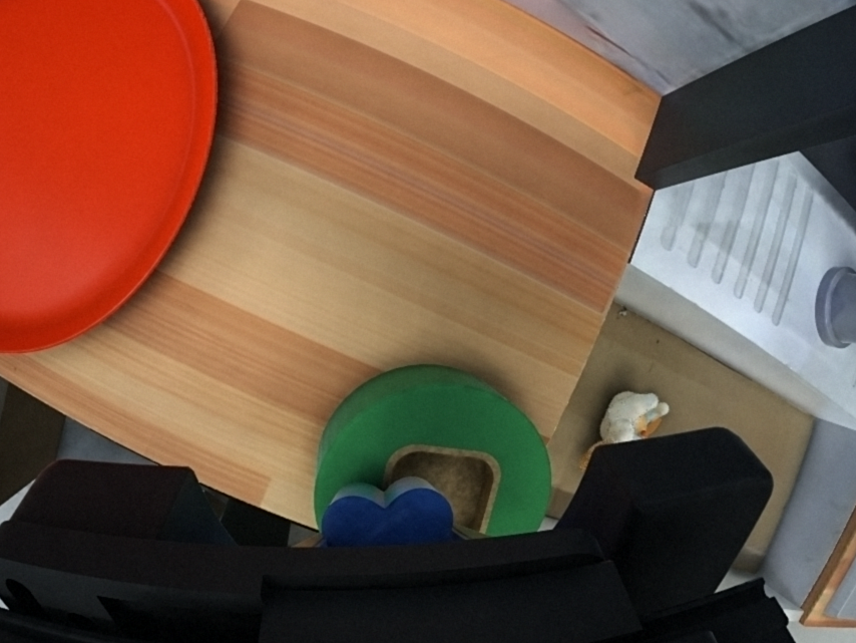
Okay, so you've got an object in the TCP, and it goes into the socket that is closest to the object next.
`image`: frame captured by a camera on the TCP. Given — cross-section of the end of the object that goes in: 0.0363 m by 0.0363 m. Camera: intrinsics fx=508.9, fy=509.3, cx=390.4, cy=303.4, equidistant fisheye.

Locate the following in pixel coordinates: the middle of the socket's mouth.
(438, 501)

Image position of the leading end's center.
(387, 529)

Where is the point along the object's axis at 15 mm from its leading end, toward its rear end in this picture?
(388, 538)

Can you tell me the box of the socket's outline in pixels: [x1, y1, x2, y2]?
[377, 447, 498, 548]

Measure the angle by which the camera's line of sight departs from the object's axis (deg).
11

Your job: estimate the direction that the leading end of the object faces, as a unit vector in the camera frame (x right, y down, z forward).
[-0.02, 0.25, 0.97]

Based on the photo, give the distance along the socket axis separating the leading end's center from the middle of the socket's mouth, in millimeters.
7.0

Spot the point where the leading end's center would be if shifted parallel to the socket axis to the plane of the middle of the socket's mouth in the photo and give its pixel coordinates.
(385, 520)

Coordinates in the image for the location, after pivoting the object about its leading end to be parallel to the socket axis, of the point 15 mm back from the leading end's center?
(392, 552)

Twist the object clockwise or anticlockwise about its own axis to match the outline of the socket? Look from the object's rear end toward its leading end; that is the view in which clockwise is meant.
Clockwise

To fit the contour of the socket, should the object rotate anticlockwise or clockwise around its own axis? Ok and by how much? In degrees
16 degrees clockwise

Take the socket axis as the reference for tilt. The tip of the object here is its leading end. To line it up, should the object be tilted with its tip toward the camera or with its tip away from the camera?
Tilt it 20° with its tip toward the camera.

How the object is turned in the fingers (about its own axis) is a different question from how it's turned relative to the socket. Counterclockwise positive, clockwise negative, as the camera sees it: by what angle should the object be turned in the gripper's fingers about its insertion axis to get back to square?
-3°
